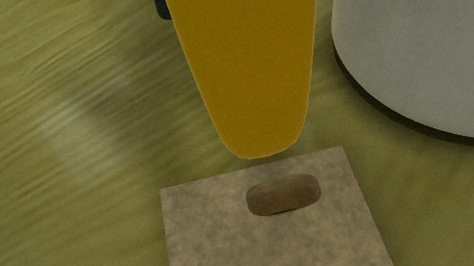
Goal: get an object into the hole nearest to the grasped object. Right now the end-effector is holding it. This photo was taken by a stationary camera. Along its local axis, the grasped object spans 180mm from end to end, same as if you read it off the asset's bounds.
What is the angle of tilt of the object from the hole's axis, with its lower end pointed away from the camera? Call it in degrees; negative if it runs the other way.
-2
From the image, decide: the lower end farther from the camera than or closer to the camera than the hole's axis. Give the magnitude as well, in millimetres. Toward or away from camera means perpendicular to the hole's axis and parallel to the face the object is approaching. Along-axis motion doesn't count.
closer, 5.1 mm
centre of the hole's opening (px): (283, 194)
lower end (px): (265, 149)
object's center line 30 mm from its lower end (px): (249, 46)
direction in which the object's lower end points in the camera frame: [0.16, 0.54, 0.83]
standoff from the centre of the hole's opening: 32.7 mm
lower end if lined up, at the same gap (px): (281, 130)
